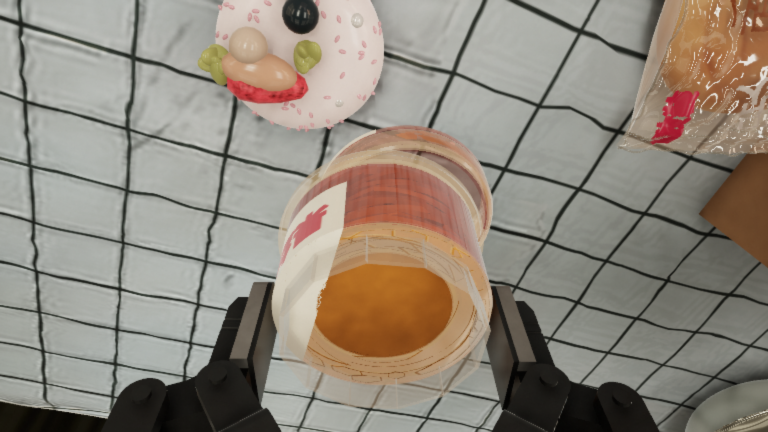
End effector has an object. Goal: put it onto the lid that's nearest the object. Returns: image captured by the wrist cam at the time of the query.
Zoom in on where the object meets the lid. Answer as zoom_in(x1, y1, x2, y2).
zoom_in(120, 2, 550, 432)
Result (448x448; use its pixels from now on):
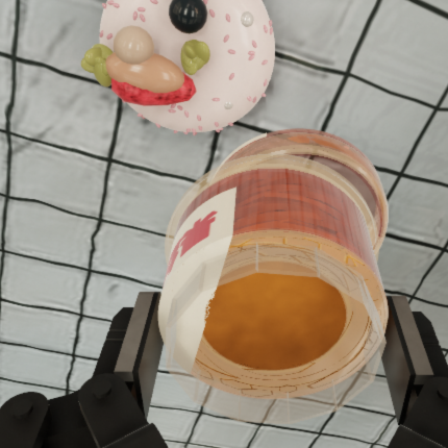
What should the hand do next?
Tilt the object's tail end 3° further from the camera, pivoting on its leading end. Move the object 11 mm to the right and 4 mm nearer to the camera. Then slide it straight on.
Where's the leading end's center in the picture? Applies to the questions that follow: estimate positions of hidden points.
[272, 245]
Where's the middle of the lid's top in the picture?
[297, 229]
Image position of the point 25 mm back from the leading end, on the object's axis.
[273, 285]
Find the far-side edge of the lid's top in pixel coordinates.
[300, 296]
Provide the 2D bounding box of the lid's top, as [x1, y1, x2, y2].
[207, 147, 388, 295]
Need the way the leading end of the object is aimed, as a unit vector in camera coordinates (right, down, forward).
[-0.02, -0.54, 0.84]
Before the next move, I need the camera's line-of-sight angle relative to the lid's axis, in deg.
36
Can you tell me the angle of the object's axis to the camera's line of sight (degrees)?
35
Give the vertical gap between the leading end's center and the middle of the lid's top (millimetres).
4
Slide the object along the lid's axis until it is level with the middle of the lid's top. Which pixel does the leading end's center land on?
[271, 239]
